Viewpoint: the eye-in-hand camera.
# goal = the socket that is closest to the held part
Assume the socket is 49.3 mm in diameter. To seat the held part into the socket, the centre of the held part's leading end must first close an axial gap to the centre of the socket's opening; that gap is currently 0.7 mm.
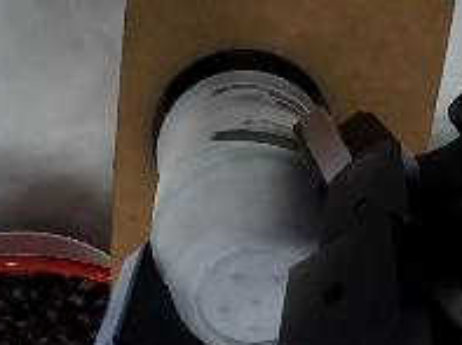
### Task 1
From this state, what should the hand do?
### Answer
Shift the held part 4.1 mm nearer to the camera. Then slide it straight in.
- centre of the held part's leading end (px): (244, 155)
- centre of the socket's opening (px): (242, 139)
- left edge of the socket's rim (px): (151, 143)
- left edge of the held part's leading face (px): (157, 158)
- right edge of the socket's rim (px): (334, 136)
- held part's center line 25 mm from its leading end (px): (247, 190)
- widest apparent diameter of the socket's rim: 183 px
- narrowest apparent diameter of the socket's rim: 173 px
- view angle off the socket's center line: 19 degrees
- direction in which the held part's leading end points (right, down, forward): [-0.07, -0.22, 0.97]
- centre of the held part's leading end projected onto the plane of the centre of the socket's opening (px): (244, 154)
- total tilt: 1 degree
